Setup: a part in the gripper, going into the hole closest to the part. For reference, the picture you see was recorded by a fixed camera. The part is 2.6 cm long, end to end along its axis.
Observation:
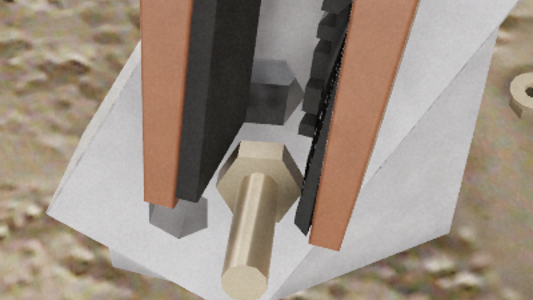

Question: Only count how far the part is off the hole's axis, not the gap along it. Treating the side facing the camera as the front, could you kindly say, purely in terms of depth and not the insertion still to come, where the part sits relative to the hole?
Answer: In front of it

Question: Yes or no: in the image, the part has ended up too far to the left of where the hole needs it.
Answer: No

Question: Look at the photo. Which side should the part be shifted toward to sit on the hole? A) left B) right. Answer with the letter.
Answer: A

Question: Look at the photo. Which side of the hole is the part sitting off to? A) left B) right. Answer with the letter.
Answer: B
